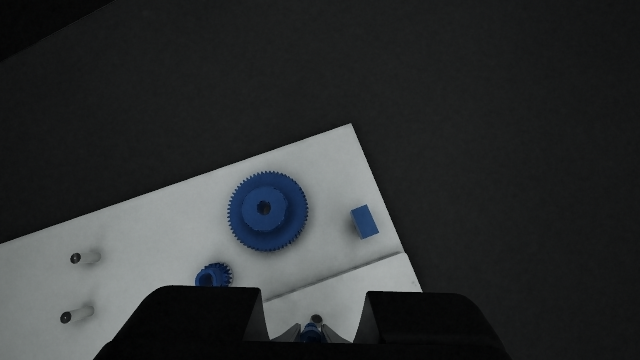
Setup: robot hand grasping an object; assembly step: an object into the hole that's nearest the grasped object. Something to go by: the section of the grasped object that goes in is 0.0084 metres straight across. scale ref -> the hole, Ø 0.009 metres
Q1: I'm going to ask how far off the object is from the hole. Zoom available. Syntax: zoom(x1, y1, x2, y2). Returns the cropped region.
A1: zoom(250, 260, 350, 360)
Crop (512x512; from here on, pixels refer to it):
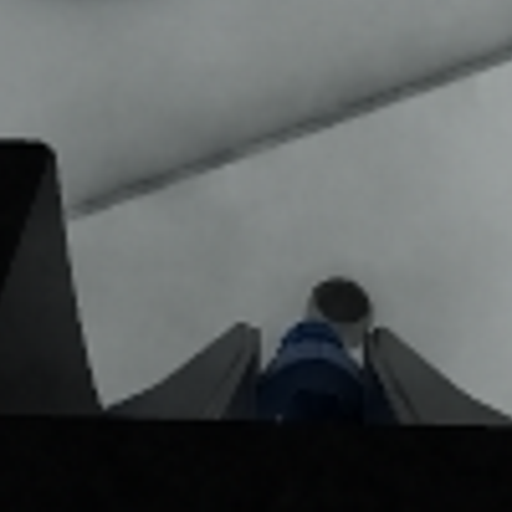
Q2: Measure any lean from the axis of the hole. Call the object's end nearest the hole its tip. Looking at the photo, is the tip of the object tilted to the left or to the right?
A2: To the left.
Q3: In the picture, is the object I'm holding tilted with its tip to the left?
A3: Yes
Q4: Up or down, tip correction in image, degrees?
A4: Up 2.8°
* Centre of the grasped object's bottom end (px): [311, 356]
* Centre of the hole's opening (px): [338, 316]
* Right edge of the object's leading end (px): [345, 356]
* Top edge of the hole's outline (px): [338, 278]
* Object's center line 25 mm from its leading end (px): [307, 414]
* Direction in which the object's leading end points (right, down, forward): [-0.02, 0.29, 0.96]
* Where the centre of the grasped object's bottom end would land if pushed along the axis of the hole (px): [322, 317]
